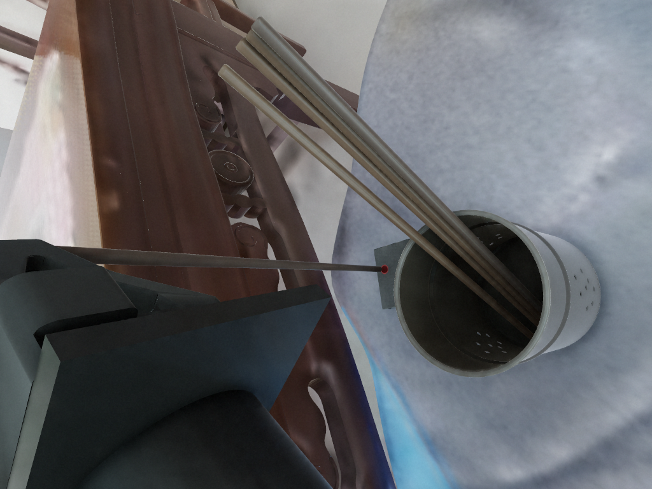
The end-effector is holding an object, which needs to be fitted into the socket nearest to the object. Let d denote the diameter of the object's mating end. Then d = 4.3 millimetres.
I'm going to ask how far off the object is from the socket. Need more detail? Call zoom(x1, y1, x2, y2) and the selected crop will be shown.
zoom(320, 220, 420, 320)
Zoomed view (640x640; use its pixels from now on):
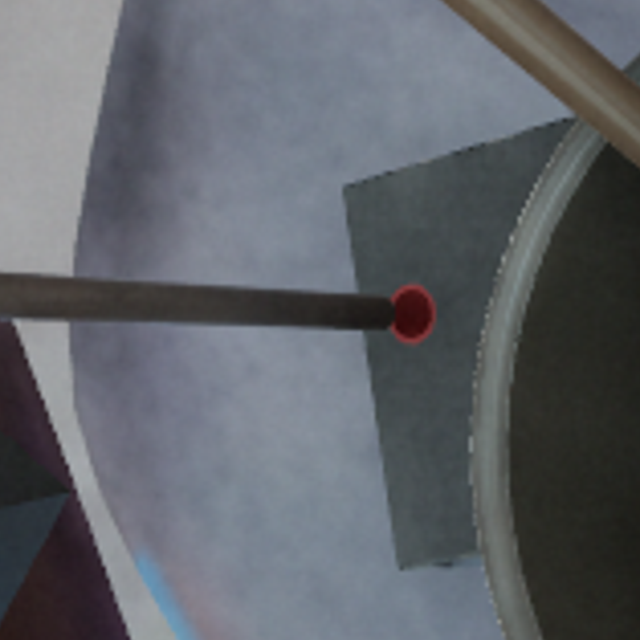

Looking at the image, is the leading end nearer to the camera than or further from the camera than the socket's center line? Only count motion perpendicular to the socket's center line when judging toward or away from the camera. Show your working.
Leading end at (385, 313), socket at (411, 314)
Gap along the axis ≈ 7.9 mm
Pushed straight in, it lands at (430, 315)
Its miss has a component of 19.1 px nearer to the camera
Scale that way ≈ 7.17 px/mm
Offset = 19.1 / 7.17 = 2.7 mm
So: Nearer

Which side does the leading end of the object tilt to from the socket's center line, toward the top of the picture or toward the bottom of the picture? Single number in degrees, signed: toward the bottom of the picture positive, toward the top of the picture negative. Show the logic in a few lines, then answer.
Leading end at (385, 313)
50 mm back along its center line: (59, 297)
If it were straight, that would be at (58, 294)
The difference has a component of 3.2 px toward the bottom of the picture
At about 10.43 px/mm, that's 3.2 / 10.43 = 0.3 mm
Its tail end leans asin(0.3 / 50) = 0° that way
So: 0
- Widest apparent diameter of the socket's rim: 49 px
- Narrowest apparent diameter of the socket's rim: 39 px
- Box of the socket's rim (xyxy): [392, 289, 431, 338]
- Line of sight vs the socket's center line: 38°
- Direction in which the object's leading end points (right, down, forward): [0.72, 0.07, 0.70]
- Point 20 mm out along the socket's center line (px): (294, 307)
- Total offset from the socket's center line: 2.7 mm
